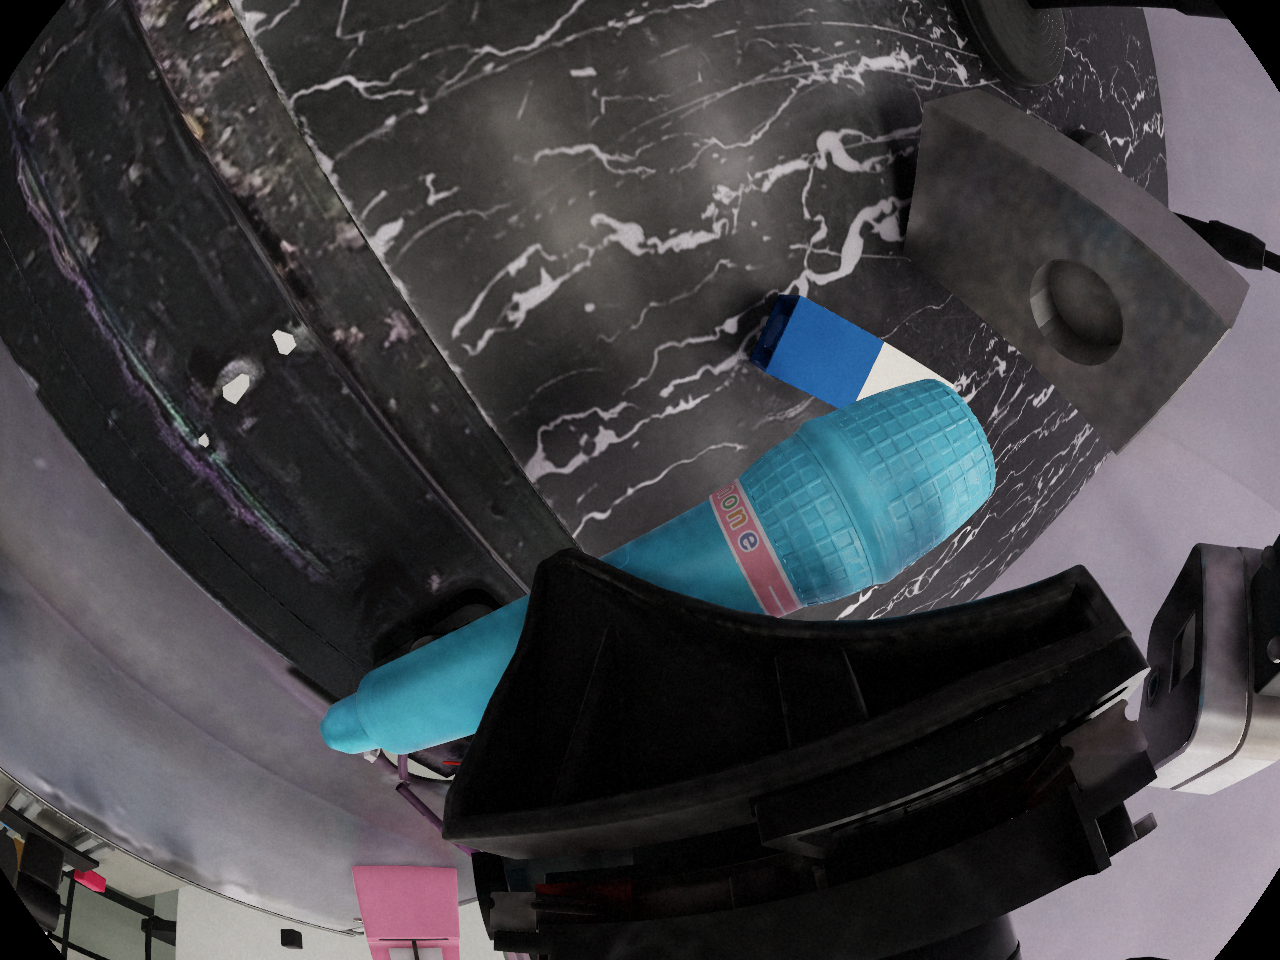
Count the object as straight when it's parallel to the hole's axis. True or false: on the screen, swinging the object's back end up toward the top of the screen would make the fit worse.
True
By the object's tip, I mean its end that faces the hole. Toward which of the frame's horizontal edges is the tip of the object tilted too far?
Toward the bottom edge
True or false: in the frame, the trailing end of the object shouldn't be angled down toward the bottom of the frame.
False
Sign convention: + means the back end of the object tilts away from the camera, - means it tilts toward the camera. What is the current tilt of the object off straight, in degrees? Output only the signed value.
+11
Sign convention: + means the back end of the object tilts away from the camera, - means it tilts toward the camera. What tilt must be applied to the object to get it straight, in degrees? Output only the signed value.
-11
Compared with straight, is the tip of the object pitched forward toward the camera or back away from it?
The tip is pitched forward toward the camera.
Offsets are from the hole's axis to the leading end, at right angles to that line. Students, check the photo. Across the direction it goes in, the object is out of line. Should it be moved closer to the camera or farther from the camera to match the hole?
Farther
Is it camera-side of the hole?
Yes.
